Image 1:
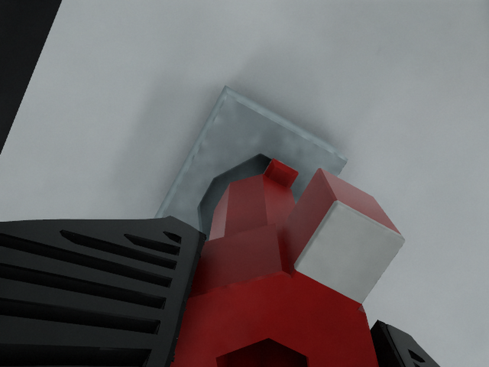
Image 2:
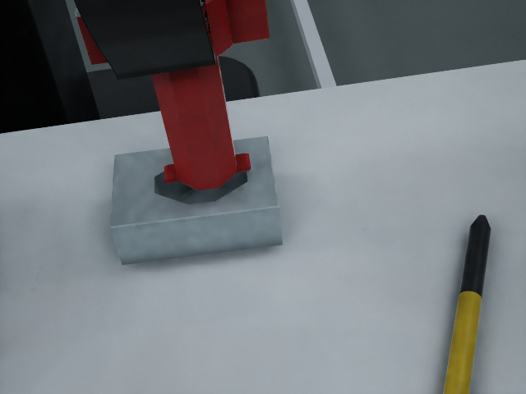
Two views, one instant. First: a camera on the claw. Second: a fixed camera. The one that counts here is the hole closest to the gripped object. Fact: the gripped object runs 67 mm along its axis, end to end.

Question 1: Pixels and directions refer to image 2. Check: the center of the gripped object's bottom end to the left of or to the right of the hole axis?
Right
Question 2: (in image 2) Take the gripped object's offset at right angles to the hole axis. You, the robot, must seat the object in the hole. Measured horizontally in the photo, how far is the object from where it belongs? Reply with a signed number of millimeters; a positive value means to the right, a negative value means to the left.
+3.0 mm
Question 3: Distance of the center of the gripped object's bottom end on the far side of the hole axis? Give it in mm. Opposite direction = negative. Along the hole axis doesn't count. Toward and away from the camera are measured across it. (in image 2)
-2.1
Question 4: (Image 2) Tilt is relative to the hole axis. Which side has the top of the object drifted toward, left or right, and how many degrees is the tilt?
Left, 2°
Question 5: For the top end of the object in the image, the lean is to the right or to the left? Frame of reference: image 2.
left
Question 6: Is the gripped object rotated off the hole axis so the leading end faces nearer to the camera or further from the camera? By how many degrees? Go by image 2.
4° nearer
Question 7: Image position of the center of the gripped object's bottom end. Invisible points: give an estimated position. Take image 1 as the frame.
(256, 210)
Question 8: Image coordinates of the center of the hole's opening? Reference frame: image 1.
(243, 212)
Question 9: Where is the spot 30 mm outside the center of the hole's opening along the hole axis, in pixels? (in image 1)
(252, 260)
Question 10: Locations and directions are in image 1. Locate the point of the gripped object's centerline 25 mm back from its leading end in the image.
(258, 251)
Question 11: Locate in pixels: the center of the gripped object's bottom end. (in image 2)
(208, 172)
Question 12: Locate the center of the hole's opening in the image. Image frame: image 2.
(200, 179)
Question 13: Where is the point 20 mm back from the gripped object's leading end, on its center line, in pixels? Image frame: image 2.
(198, 125)
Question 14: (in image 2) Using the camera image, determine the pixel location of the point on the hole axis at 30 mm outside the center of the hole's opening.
(187, 111)
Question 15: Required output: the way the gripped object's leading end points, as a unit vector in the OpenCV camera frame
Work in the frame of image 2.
[0.11, 0.73, 0.67]
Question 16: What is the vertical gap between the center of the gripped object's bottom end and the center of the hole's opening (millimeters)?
4.3
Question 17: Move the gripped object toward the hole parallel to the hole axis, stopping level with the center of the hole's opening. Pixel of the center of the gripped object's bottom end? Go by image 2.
(209, 181)
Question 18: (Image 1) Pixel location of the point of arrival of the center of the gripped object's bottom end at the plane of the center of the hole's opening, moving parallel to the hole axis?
(255, 205)
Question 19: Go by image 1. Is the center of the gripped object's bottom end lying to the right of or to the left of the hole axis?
Right
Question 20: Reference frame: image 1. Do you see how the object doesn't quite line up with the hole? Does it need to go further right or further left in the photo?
It needs to go further left.
